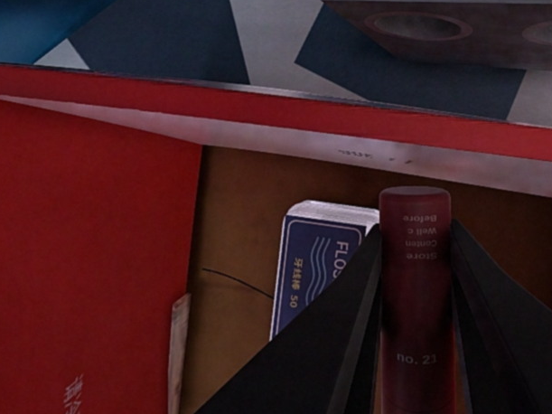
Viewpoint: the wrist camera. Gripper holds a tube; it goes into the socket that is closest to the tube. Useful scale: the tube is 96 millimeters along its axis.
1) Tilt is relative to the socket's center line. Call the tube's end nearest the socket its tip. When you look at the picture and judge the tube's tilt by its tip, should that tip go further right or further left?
The tip should go further right.
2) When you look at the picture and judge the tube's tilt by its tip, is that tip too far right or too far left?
The tip is too far left.
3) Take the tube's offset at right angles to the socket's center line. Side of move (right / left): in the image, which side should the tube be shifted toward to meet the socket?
Left
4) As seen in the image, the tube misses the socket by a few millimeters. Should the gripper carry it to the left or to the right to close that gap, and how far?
To the left, 4.5 mm
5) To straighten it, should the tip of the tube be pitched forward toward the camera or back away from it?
The tip should be pitched forward toward the camera.
